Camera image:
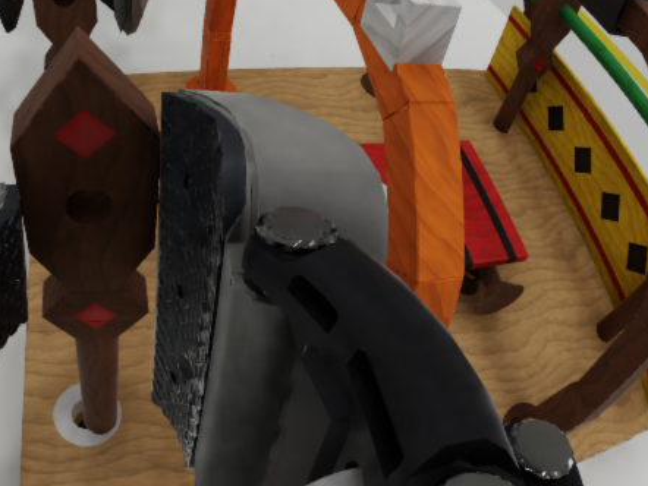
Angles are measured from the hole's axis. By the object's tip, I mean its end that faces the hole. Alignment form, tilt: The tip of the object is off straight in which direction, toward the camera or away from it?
The tip is off straight by 6° toward the camera.
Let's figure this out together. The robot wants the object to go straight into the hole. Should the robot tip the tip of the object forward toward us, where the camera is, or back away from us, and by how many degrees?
Back away from us, 6 degrees.
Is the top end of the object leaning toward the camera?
No
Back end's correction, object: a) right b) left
b
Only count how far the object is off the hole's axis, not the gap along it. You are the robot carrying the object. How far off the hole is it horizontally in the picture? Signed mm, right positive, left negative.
+4.0 mm
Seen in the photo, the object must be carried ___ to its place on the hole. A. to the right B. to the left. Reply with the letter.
B
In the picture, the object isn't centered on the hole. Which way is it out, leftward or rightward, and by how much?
Rightward, 4.0 mm
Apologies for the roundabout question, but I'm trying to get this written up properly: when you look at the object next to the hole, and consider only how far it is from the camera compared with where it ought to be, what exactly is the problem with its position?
It's too close to the camera
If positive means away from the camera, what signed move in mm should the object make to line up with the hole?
+6.3 mm
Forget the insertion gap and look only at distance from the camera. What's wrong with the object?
Too close to the camera.
